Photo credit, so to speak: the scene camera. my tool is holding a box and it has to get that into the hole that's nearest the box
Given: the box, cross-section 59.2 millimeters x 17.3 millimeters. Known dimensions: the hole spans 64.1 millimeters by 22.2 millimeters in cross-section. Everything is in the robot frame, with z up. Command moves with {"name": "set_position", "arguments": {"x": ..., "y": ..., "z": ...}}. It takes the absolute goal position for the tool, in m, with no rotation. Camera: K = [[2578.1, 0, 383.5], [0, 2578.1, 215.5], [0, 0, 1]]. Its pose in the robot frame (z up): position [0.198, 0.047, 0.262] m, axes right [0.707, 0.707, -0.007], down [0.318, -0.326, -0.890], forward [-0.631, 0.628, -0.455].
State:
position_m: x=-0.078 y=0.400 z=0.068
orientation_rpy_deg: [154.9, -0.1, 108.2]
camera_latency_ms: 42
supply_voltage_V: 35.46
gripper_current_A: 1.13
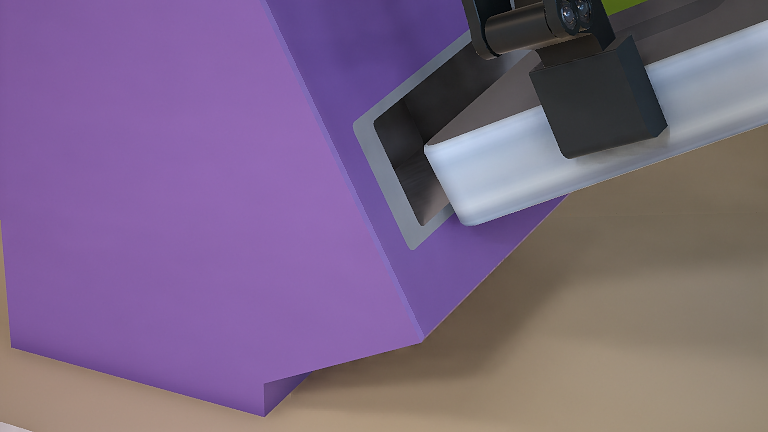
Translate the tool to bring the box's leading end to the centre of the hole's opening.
{"name": "set_position", "arguments": {"x": -0.081, "y": 0.395, "z": 0.074}}
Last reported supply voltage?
35.46 V
